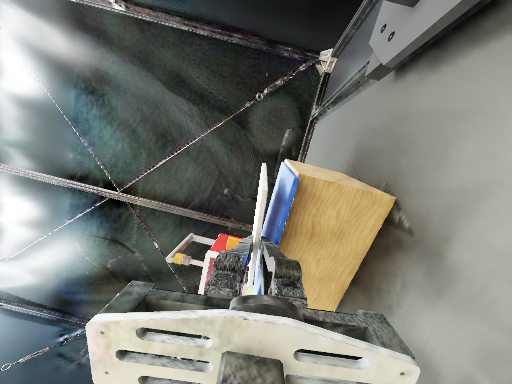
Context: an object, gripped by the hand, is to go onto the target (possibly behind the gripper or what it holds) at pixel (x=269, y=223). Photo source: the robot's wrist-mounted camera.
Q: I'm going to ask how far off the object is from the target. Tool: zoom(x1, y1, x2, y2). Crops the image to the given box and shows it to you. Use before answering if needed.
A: zoom(170, 70, 440, 340)
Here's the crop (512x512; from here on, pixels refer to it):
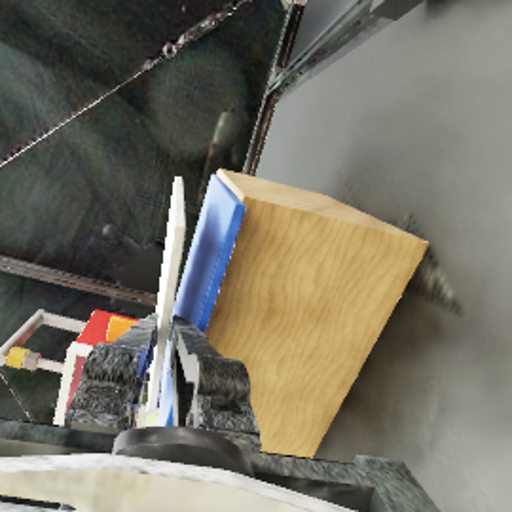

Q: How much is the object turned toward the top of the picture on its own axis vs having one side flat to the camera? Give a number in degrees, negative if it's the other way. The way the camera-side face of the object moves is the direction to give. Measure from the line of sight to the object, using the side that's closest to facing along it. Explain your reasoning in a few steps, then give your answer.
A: Across its leading end, its midline runs from (159, 356) to (184, 196)
Square to the camera, that would run from (158, 385) to (180, 195)
So it's rolled about 33° toward the bottom of the picture
Final answer: -33

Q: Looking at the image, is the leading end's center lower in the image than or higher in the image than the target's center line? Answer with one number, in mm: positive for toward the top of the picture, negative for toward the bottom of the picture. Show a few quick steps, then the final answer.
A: Leading end at (170, 285), target at (188, 291)
Gap along the axis ≈ 14.7 mm
Pushed straight on, it lands at (190, 290)
Its miss has a component of 1.5 px toward the top of the picture
Scale that way ≈ 1.4 px/mm
Offset = 1.5 / 1.4 = 1.1 mm
Final answer: 1.1

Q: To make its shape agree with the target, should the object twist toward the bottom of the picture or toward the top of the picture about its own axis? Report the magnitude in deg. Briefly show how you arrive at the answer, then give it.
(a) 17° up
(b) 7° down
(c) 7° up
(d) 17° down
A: Across its leading end, its midline runs from (159, 356) to (184, 196)
Matched to the target, that would run from (159, 363) to (183, 193)
So it's rolled about 7° toward the bottom of the picture
Final answer: c

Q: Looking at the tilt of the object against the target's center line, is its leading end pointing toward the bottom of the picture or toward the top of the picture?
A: up

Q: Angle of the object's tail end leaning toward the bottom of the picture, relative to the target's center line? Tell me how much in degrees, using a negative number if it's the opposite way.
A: 7

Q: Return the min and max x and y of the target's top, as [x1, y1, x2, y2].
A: [154, 173, 235, 457]

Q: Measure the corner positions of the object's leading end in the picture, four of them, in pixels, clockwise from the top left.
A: (182, 176), (186, 226), (155, 414), (162, 315)

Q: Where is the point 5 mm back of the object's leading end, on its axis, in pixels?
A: (163, 285)

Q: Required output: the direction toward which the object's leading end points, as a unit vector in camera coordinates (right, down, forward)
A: [0.99, 0.13, 0.01]

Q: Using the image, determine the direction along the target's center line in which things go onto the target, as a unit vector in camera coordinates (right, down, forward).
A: [0.97, 0.25, 0.01]

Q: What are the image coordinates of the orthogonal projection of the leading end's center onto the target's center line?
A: (168, 287)

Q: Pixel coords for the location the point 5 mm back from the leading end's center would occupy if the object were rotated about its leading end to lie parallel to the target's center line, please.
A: (163, 284)
